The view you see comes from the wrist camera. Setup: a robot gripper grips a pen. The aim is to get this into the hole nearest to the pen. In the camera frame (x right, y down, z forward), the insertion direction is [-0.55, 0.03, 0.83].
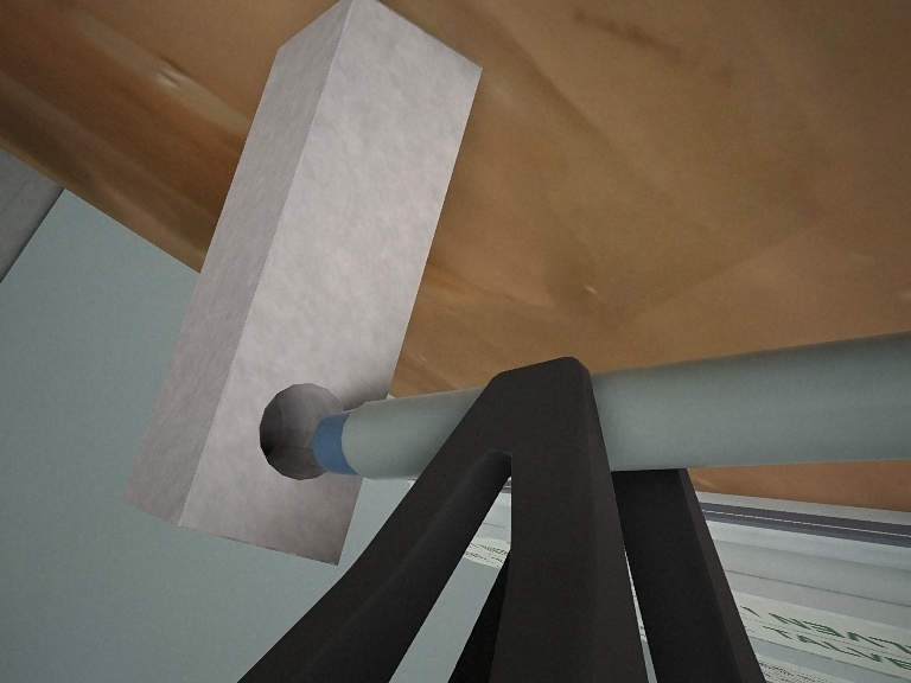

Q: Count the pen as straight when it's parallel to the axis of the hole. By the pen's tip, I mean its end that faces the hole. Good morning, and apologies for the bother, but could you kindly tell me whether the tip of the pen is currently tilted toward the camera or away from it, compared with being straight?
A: Toward
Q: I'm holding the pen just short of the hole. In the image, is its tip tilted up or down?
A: Down
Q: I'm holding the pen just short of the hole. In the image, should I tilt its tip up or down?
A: Up
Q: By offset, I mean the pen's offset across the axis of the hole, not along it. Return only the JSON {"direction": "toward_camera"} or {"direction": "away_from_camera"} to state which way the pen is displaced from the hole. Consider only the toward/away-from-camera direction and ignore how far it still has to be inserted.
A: {"direction": "away_from_camera"}
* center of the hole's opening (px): (305, 431)
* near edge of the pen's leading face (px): (311, 439)
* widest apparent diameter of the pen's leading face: 61 px
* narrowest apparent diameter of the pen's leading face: 48 px
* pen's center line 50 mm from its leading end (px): (554, 425)
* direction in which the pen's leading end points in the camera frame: [-0.70, 0.13, 0.70]
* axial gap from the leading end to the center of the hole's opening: 9.0 mm
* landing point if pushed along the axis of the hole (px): (315, 440)
